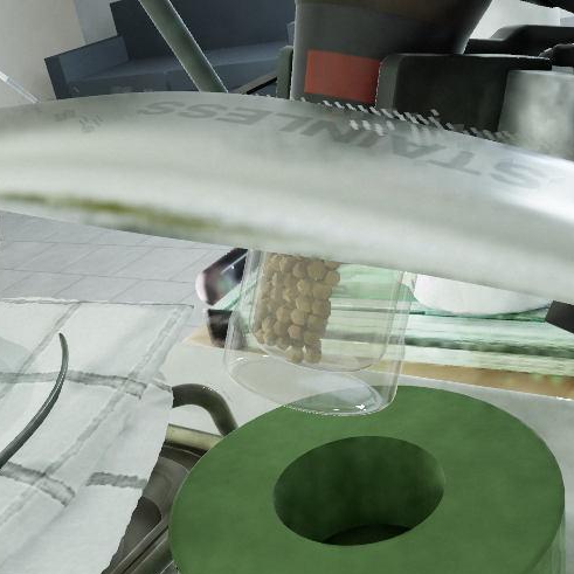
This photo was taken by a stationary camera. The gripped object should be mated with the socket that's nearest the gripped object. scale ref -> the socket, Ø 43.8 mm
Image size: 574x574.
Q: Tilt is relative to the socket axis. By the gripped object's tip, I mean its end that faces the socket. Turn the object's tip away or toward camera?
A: away
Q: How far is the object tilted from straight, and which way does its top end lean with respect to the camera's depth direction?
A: 11 degrees, top end away from the camera
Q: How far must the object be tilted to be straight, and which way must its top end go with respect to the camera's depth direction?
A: 11 degrees, top end toward the camera
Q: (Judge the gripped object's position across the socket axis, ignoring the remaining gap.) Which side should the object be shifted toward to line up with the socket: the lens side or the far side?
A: the lens side
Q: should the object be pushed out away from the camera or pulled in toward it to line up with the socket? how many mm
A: pulled in toward the camera, 6.1 mm
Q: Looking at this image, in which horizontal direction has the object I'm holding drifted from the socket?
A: To the left.
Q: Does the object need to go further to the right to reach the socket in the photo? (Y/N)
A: Y
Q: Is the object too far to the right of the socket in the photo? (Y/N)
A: N
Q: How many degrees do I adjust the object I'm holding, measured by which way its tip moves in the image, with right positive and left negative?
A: 22°
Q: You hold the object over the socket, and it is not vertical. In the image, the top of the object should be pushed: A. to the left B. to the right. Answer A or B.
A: A
